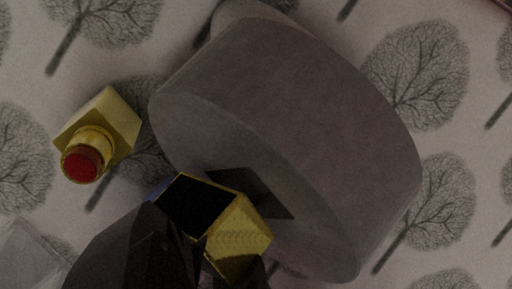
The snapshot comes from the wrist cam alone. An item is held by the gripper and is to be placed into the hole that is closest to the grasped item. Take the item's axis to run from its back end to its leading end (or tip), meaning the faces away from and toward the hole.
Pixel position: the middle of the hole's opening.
(247,194)

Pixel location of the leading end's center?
(229,202)

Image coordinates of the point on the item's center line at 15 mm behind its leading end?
(198,236)

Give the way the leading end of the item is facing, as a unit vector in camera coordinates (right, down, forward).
[0.61, -0.71, 0.35]

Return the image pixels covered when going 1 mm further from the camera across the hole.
1.0

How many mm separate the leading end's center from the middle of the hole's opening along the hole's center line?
5.2 mm

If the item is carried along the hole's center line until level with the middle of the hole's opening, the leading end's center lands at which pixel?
(239,190)

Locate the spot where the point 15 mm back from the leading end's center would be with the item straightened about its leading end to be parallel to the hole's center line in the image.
(198,236)

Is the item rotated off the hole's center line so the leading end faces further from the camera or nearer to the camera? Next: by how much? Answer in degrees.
Nearer, 1 degree

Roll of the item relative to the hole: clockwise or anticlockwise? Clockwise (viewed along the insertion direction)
Clockwise

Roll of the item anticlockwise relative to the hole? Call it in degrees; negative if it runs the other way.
-19

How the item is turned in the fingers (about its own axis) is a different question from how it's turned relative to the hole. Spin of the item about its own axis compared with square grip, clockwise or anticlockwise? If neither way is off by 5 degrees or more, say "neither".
Clockwise

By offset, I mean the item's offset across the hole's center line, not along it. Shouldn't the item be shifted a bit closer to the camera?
Yes

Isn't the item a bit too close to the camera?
No

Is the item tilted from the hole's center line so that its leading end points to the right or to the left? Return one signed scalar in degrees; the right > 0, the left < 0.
-1
